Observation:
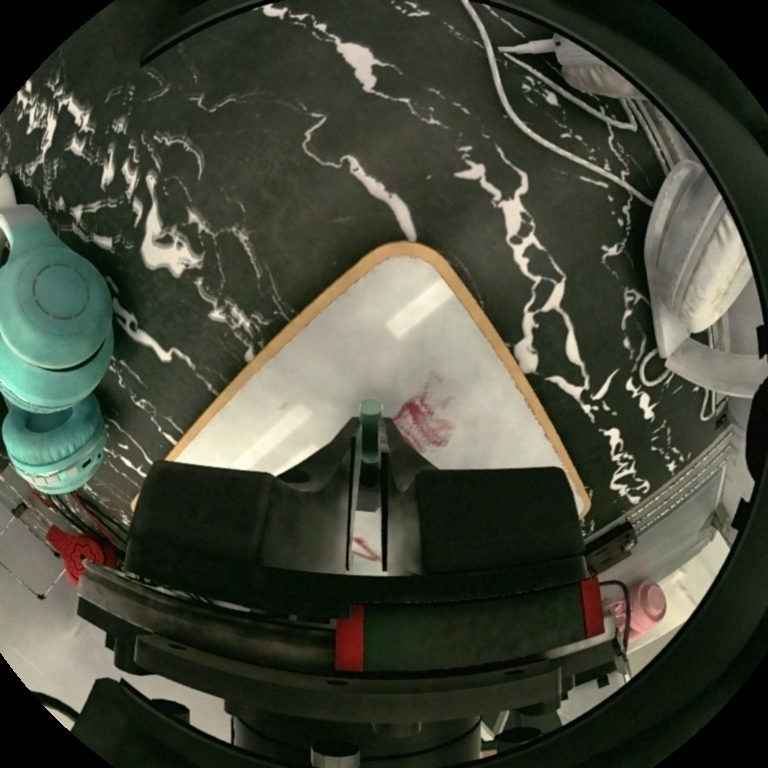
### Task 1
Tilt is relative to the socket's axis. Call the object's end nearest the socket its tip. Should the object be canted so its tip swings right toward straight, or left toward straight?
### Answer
Left

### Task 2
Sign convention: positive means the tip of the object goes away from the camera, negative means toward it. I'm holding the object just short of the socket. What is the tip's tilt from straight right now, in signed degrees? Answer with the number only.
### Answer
-12

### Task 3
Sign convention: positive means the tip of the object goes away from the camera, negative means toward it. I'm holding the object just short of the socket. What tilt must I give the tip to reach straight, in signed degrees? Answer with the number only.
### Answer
12

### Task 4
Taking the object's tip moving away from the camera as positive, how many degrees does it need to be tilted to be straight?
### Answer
12°
